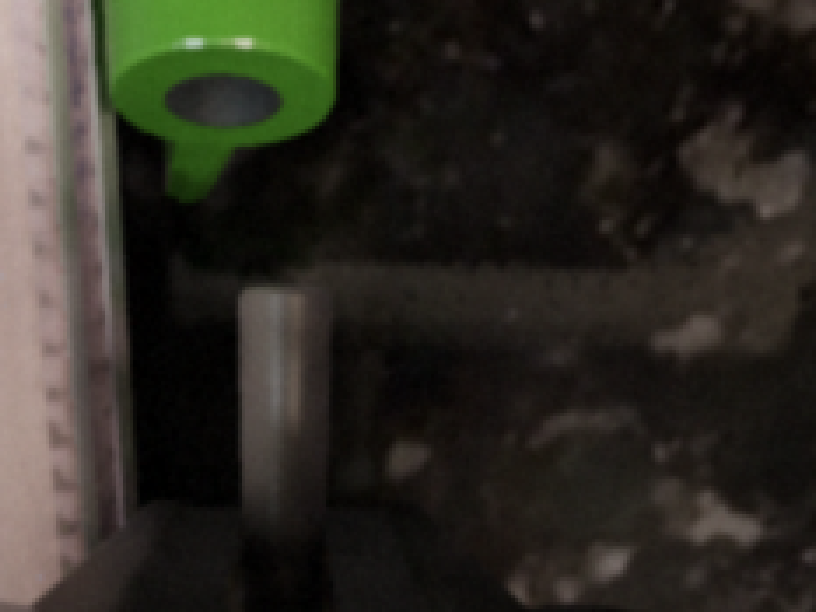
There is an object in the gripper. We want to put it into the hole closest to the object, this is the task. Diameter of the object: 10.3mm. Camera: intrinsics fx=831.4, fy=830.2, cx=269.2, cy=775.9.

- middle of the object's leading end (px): (285, 288)
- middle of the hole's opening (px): (223, 102)
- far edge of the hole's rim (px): (225, 125)
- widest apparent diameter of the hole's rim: 106 px
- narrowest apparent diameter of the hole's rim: 48 px
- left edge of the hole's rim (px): (170, 102)
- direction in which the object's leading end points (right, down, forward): [0.00, -0.90, -0.43]
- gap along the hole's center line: 17.7 mm
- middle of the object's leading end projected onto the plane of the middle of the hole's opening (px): (285, 95)
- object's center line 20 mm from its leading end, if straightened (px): (285, 480)
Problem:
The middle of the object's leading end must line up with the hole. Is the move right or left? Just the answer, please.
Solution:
left
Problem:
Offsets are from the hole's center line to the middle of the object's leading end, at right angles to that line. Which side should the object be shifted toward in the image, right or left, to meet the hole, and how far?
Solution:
Left, 6.6 mm
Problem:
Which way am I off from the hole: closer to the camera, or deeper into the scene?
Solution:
Closer to the camera.
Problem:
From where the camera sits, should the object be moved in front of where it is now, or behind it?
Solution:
behind
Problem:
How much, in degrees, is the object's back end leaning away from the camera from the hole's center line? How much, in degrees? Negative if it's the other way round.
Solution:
7
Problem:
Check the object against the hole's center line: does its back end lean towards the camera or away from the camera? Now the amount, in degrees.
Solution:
7° away
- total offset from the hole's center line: 6.8 mm
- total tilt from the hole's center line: 7°
